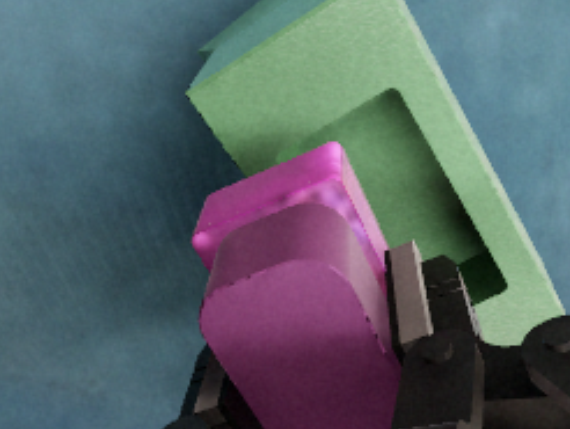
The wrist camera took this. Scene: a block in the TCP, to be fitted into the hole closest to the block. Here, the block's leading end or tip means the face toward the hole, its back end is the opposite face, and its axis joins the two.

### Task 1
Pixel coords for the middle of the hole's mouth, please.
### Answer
[397, 225]
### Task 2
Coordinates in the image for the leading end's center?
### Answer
[330, 284]
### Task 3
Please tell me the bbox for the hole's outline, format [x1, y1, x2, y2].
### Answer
[273, 84, 510, 339]
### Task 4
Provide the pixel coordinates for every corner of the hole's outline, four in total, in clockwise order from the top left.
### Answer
[273, 156], [395, 84], [510, 288], [399, 339]
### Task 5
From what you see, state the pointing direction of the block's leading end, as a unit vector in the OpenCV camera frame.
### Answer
[0.04, -0.53, 0.85]
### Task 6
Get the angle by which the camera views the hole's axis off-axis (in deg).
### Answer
27 deg
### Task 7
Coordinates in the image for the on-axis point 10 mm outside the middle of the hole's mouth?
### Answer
[399, 243]
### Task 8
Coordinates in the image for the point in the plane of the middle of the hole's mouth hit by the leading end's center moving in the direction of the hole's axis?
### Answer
[333, 231]
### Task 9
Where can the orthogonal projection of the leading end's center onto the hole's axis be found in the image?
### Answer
[403, 278]
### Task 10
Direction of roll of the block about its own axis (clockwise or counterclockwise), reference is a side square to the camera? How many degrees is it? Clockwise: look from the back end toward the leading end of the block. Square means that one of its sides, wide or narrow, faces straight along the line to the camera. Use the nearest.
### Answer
Counterclockwise, 25 deg
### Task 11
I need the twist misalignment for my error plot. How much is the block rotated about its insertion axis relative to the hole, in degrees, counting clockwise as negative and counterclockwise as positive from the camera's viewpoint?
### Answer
-7°
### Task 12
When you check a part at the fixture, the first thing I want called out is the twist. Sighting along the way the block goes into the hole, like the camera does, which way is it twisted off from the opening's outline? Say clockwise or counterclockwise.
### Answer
clockwise
